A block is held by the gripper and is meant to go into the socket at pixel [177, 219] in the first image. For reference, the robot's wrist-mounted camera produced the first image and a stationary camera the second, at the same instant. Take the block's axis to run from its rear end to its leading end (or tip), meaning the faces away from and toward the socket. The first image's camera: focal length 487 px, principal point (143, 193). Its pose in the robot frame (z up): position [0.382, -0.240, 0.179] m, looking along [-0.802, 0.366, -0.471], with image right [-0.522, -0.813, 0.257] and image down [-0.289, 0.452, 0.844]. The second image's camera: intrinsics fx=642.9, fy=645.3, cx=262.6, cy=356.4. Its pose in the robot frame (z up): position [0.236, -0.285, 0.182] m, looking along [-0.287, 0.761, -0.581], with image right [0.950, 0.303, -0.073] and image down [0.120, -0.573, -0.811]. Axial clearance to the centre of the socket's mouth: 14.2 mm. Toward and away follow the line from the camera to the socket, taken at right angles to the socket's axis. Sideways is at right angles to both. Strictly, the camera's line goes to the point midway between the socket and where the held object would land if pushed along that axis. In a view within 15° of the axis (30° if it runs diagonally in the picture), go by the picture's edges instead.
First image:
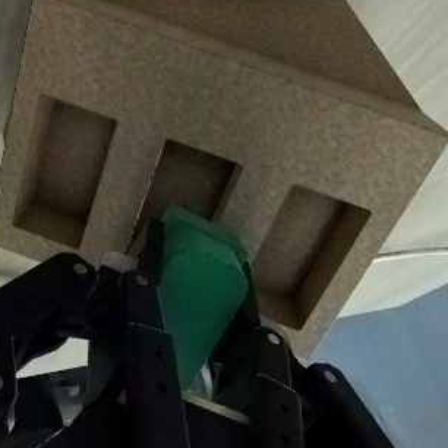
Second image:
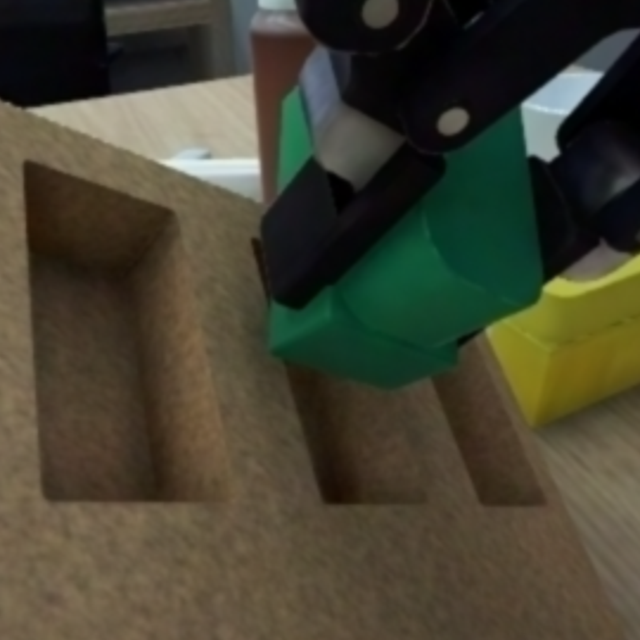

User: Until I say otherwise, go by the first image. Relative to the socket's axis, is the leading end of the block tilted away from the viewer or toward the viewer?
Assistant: Away

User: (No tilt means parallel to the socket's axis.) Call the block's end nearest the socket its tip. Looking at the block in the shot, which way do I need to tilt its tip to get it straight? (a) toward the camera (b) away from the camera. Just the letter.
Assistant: a

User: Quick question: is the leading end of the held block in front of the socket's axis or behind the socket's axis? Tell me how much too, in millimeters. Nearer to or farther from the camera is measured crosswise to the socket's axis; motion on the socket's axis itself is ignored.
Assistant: 23.1 mm behind

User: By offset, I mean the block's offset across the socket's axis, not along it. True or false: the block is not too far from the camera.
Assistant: False

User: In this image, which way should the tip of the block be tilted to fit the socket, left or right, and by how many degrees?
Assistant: Right, 9 degrees

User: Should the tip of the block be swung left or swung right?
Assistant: It should be swung right.

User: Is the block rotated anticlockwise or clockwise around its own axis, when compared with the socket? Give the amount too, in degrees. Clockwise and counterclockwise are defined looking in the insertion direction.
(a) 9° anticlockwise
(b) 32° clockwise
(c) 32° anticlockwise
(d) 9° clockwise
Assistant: d

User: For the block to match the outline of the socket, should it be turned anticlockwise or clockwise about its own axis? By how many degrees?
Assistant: 9° anticlockwise

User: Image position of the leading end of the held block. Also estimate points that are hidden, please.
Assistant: (168, 285)

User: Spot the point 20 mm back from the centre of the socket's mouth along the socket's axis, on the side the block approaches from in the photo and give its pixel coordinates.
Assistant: (171, 243)

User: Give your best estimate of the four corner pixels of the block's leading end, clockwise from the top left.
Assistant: (170, 201), (240, 236), (165, 361), (98, 331)

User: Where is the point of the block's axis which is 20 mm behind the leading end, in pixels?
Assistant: (171, 308)

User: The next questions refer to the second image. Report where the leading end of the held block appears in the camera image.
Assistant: (335, 241)

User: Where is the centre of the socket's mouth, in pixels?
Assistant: (336, 365)

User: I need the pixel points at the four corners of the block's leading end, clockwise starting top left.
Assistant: (281, 98), (387, 155), (392, 393), (266, 355)

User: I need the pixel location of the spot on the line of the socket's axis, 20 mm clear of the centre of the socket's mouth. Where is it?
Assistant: (403, 316)

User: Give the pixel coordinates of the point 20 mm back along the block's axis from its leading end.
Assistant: (399, 195)

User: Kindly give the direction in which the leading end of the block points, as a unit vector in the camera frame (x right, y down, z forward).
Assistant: [-0.53, 0.30, 0.79]

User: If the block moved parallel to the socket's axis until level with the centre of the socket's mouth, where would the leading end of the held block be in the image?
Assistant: (294, 278)

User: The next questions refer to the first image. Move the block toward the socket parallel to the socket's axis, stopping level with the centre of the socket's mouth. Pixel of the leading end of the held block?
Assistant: (172, 266)

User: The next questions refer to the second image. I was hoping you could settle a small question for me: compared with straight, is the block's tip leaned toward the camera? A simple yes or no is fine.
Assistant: No
